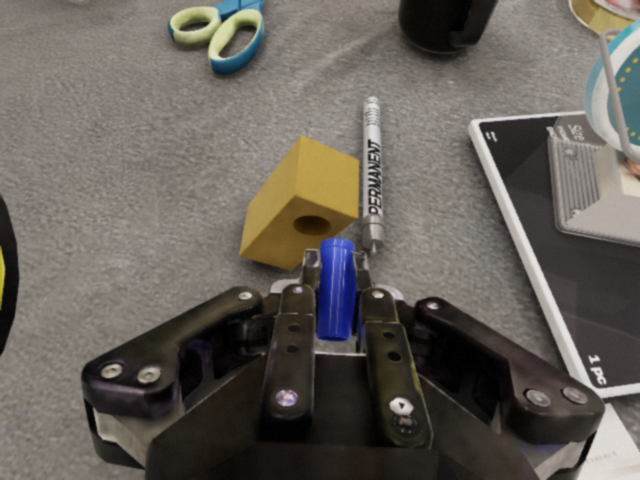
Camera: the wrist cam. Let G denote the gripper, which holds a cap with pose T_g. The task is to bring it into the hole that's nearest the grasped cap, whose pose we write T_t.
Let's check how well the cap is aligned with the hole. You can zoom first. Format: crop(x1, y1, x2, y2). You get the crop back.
crop(230, 150, 450, 370)
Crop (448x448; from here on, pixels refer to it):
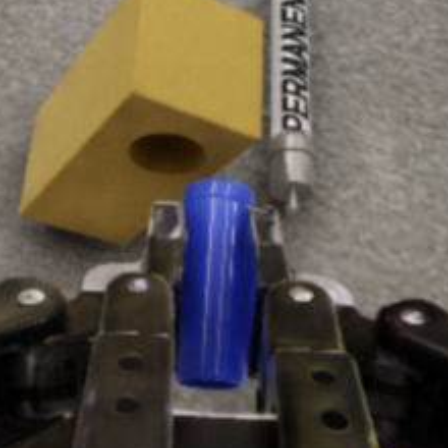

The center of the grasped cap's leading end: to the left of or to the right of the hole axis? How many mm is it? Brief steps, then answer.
Leading end at (218, 191), hole at (167, 154)
Gap along the axis ≈ 9.6 mm
Pushed straight in, it lands at (220, 157)
Its miss has a component of 52.8 px right
Scale that way ≈ 4.08 px/mm
Offset = 52.8 / 4.08 = 12.9 mm
Answer: 12.9 mm right

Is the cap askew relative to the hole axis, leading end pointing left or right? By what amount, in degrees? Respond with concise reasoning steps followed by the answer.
Leading end at (218, 191)
30 mm back along its center line: (212, 315)
If it were straight, that would be at (213, 310)
The difference has a component of 0.2 px right
At about 4.49 px/mm, that's 0.2 / 4.49 = 0.0 mm
Its rear end leans asin(0.0 / 30) = 0° that way
Answer: 0°

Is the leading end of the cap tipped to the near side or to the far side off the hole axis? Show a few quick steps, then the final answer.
Leading end at (218, 191)
30 mm back along its center line: (212, 315)
If it were straight, that would be at (213, 310)
The difference has a component of 5.3 px to the far side
At about 1.57 px/mm, that's 5.3 / 1.57 = 3.4 mm
Its rear end leans asin(3.4 / 30) = 7° that way, so its leading end points to the near side
Answer: Near side
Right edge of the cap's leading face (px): (254, 194)
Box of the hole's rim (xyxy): [128, 133, 206, 174]
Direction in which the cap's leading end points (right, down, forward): [0.06, -0.92, 0.38]
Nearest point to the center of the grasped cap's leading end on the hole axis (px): (164, 188)
